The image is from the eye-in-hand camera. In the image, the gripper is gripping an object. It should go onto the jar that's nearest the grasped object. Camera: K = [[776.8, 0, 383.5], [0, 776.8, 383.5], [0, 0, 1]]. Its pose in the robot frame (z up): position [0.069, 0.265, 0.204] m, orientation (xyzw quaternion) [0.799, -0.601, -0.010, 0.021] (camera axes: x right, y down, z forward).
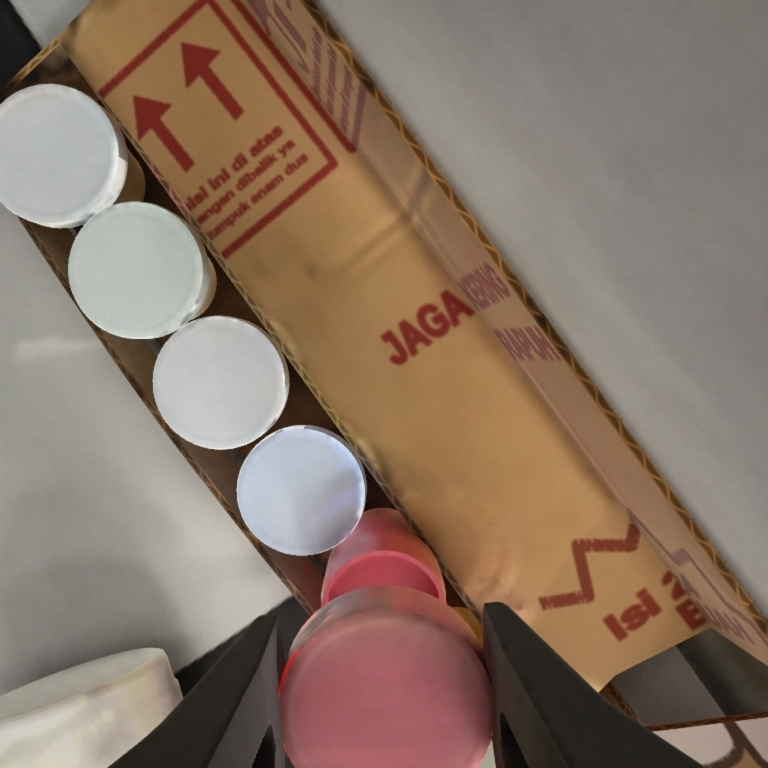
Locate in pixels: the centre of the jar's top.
(383, 613)
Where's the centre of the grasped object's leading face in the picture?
(386, 683)
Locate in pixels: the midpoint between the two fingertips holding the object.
(383, 641)
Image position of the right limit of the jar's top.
(447, 611)
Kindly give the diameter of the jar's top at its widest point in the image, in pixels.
128 px
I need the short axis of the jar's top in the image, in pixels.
124 px
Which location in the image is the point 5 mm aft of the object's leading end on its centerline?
(386, 700)
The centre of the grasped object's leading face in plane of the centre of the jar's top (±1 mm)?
no
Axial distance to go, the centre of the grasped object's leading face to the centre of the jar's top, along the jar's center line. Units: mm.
37 mm
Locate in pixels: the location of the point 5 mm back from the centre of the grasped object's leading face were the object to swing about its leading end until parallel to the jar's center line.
(386, 698)
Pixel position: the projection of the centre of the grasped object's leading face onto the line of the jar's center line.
(386, 698)
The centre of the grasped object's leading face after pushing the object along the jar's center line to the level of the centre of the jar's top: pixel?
(383, 601)
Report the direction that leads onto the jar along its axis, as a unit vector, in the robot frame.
[0.00, 0.00, -1.00]
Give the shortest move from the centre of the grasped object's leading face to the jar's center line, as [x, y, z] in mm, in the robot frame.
[-2.2, -0.7, 0.0]
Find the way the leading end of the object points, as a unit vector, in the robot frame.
[0.06, 0.01, -1.00]
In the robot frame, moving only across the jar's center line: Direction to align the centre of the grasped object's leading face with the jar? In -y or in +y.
-y
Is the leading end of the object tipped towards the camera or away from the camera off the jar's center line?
towards
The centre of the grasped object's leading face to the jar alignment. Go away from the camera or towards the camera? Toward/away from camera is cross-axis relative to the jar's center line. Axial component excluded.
away
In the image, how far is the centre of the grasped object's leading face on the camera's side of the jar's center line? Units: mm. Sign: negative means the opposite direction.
2
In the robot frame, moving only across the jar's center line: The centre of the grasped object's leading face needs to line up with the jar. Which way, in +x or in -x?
-x
